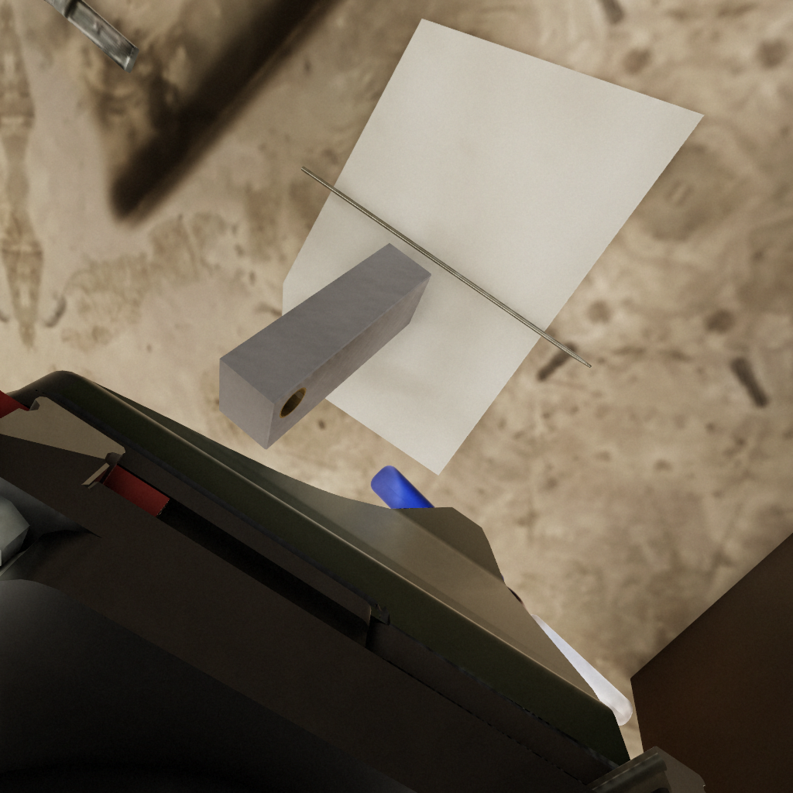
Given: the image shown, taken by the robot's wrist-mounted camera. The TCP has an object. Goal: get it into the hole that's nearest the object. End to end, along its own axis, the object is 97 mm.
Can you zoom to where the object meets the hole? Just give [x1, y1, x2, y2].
[250, 340, 440, 530]
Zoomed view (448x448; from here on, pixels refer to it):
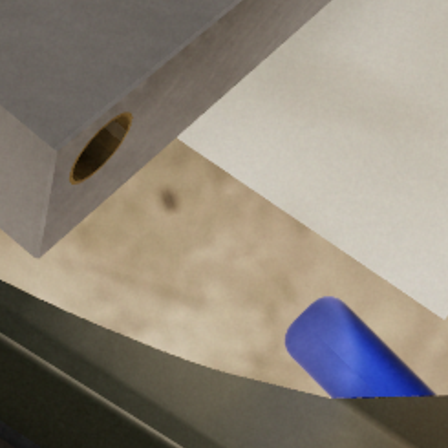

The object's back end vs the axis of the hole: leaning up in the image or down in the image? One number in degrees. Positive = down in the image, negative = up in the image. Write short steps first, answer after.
Leading end at [300, 313]
10 mm back along its center line: [355, 366]
If it were straight, that would be at [359, 362]
The difference has a component of 5.7 px down in the image
At about 7.74 px/mm, that's 5.7 / 7.74 = 0.7 mm
Its back end leans asin(0.7 / 10) = 4° that way, so its leading end points up in the image
=> +4

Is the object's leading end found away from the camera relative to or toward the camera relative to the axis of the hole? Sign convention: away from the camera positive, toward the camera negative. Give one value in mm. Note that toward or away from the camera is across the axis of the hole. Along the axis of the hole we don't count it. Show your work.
Leading end at [300, 313], hole at [101, 148]
Gap along the axis ≈ 34.5 mm
Pushed straight in, it lands at [105, 152]
Its miss has a component of 5.9 px away from the camera
Scale that way ≈ 2.16 px/mm
Offset = 5.9 / 2.16 = 2.7 mm
=> +2.7

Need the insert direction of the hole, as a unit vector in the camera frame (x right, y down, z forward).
[-0.77, -0.62, 0.15]
